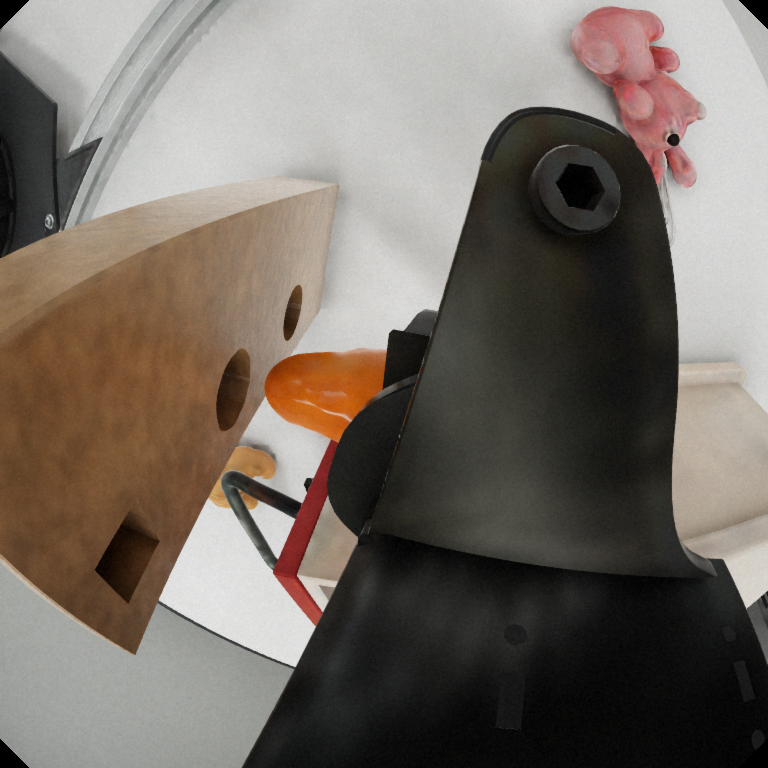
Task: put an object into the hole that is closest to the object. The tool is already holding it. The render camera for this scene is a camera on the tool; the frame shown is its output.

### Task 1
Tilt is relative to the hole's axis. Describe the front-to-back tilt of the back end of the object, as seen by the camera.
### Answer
Leaning away from the camera
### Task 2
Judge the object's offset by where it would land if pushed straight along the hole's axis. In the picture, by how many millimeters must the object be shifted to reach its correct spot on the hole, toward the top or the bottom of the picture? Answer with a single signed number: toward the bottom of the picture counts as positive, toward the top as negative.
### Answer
+3.3 mm
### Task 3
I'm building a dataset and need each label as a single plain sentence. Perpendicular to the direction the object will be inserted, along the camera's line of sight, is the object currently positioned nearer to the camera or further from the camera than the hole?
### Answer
It is positioned further from the camera.
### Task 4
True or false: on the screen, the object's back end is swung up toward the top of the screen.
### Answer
True
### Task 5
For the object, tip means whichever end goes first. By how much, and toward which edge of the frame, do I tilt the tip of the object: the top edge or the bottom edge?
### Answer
4° toward the top edge
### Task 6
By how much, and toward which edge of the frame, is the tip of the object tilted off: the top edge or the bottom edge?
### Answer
4° toward the bottom edge
